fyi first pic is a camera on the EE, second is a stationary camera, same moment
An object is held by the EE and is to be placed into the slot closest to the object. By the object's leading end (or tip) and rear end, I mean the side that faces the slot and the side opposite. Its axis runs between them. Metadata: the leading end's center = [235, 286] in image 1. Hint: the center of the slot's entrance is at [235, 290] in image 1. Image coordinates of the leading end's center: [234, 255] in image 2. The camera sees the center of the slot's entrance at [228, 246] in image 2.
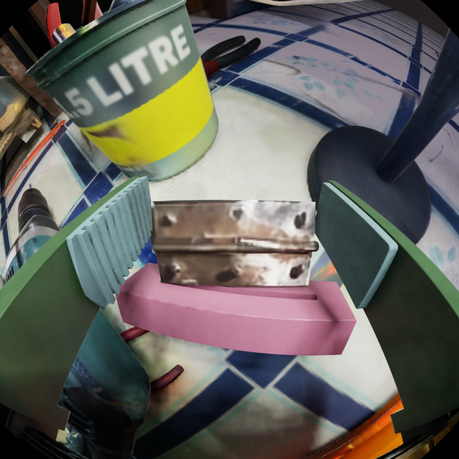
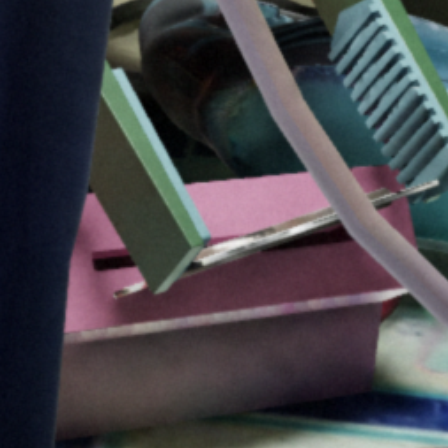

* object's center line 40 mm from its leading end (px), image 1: [239, 198]
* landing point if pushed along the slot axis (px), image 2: [232, 256]

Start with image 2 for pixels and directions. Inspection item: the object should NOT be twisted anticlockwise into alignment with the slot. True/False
True

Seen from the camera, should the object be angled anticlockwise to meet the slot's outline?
No
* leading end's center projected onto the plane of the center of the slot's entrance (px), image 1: [235, 287]
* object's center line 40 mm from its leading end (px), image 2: [317, 222]
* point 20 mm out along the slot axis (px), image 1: [237, 249]
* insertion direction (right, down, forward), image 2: [-0.56, 0.21, 0.80]
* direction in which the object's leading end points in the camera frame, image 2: [-0.56, 0.20, 0.80]
